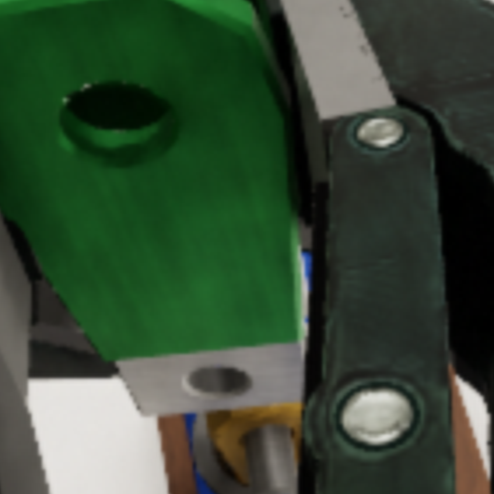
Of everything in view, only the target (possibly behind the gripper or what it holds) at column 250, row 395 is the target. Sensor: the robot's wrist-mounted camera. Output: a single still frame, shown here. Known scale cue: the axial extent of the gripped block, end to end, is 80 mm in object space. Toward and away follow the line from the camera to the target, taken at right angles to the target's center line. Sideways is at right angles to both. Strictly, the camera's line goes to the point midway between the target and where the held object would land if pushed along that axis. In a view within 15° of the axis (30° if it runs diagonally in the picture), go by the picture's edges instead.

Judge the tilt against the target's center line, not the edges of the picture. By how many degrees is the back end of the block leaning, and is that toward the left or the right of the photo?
5°, toward the right.
